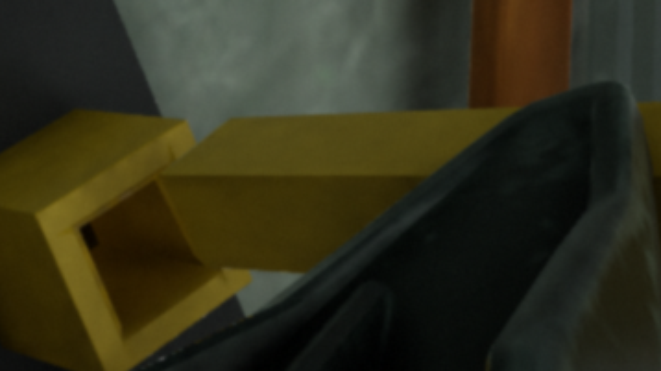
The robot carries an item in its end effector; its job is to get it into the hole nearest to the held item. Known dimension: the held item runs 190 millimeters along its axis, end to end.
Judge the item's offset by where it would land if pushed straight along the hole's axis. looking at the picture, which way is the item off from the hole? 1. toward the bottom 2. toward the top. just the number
2
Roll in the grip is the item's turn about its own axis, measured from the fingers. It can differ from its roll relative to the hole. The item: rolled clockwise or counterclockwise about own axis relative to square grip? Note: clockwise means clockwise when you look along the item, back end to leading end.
clockwise
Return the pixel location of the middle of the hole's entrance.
(149, 249)
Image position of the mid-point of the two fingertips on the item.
(522, 216)
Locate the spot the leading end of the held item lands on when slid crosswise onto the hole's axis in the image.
(200, 260)
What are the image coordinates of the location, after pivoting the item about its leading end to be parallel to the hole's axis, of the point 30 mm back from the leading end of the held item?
(351, 214)
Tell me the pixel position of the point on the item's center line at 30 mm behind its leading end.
(365, 193)
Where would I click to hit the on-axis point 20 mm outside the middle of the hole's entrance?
(235, 267)
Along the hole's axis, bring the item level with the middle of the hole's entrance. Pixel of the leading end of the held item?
(154, 183)
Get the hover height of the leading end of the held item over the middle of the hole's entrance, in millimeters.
12.2 mm
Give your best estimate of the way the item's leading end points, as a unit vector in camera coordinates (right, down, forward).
[-0.69, 0.08, 0.72]
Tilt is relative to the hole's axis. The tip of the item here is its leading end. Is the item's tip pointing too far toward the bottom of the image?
Yes
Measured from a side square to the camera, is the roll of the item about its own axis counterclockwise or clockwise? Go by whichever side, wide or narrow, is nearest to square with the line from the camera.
counterclockwise
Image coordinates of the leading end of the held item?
(205, 191)
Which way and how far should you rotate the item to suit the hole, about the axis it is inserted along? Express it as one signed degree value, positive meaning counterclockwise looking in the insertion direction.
-3.9°
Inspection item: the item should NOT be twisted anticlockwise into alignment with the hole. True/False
True
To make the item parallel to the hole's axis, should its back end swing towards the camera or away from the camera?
towards
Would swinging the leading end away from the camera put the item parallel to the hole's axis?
yes
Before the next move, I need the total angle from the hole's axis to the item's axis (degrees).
5.9°
